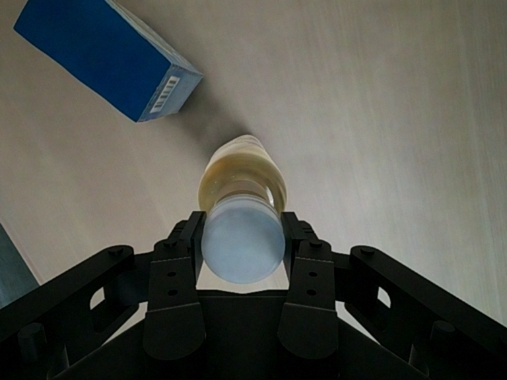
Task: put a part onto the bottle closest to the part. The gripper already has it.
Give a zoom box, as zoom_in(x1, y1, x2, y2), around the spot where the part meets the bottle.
zoom_in(160, 180, 290, 310)
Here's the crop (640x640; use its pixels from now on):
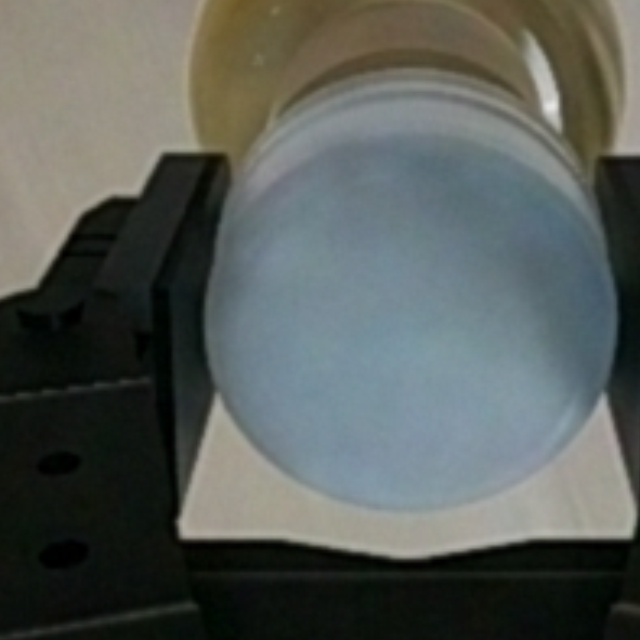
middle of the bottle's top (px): (408, 198)
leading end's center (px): (411, 249)
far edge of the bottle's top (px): (408, 341)
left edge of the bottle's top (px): (250, 199)
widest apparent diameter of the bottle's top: 312 px
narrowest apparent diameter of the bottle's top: 291 px
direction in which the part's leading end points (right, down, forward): [-0.04, -0.29, 0.96]
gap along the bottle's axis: 0.0092 m
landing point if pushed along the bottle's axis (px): (411, 217)
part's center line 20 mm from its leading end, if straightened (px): (411, 333)
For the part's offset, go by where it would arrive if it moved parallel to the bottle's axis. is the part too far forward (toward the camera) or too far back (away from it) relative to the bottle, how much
too far back, 2.3 mm
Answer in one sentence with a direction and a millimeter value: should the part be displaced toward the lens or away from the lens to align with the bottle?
It should be displaced 2.3 mm toward the lens.
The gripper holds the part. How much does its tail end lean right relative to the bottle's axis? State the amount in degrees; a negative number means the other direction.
0
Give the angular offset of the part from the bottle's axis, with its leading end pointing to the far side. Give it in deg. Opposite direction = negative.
-2
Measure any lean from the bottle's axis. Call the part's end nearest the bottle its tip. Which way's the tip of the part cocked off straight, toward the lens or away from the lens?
Toward
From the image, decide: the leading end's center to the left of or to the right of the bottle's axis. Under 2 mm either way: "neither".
neither
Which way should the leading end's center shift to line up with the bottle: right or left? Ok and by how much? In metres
left, 0.0003 m
